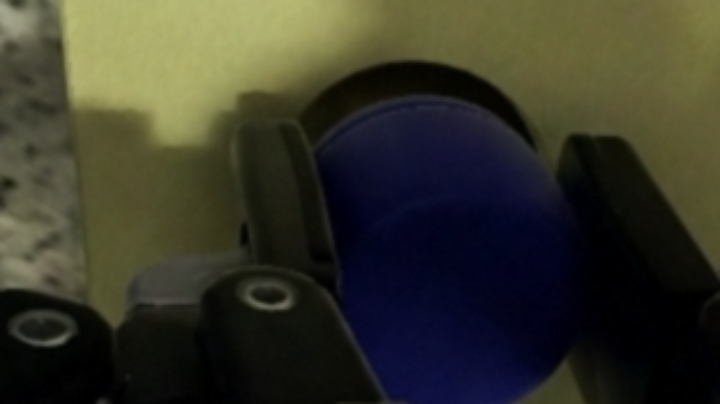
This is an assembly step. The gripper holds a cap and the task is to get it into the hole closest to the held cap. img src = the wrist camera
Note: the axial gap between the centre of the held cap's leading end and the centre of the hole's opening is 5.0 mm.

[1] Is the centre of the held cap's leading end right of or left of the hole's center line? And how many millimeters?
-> 0 mm
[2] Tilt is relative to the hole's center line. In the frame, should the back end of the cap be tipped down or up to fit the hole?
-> up
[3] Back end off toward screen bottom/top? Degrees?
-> Toward screen bottom, 17°
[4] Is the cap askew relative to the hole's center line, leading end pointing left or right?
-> Left
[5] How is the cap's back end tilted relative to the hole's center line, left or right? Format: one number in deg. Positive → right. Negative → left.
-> 7
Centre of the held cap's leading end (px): (413,208)
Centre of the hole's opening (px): (412,204)
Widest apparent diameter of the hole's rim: 292 px
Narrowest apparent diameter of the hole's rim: 284 px
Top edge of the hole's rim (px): (412,60)
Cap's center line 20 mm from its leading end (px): (447,293)
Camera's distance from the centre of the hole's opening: 18.2 cm
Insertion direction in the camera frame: [0.11, -0.02, 0.99]
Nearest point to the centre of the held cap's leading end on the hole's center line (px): (414,210)
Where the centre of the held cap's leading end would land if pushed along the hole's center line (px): (411,202)
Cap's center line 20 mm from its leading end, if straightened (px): (423,237)
